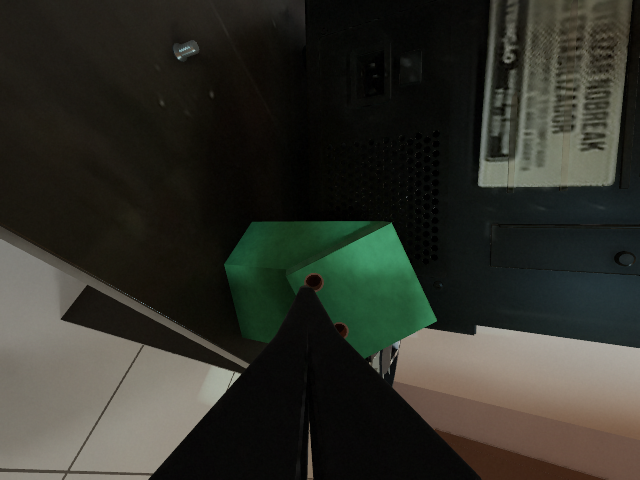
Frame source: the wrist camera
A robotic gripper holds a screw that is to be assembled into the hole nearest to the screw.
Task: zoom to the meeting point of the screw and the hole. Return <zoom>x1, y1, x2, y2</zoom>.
<zoom>270, 220, 370, 320</zoom>
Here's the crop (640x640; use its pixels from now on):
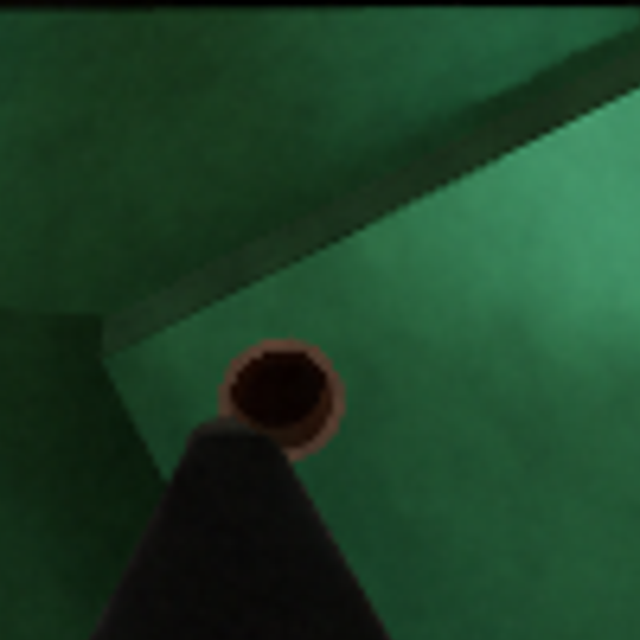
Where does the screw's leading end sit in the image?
[223, 444]
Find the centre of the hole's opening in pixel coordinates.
[281, 400]
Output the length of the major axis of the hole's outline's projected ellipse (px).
104
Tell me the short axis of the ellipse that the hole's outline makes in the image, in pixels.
99
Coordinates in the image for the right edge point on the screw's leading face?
[262, 444]
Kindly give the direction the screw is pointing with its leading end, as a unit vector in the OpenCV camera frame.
[-0.05, -0.40, 0.91]
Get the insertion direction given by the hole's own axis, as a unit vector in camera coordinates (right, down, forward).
[-0.08, -0.10, 0.99]
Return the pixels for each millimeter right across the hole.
15.9
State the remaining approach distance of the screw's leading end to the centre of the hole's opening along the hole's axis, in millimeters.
Hard to tell from nearly end-on: probably 0 to 10 mm. A side view would help.
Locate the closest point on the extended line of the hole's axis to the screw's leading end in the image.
[284, 410]
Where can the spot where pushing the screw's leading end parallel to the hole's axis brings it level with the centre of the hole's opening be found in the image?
[222, 434]
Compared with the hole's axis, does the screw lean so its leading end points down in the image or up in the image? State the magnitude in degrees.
Hard to tell from this view: somewhere between 29.0° up and 52.0° down. A closer look or another angle would help.
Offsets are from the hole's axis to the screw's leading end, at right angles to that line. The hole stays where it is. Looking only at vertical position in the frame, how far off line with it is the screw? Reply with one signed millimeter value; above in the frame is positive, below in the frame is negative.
-2 mm
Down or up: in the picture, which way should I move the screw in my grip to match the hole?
up
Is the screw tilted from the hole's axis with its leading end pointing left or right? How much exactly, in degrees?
Hard to tell from this view: probably between 13.0° left and 69.0° right. I'd look again from closer, or from another side.
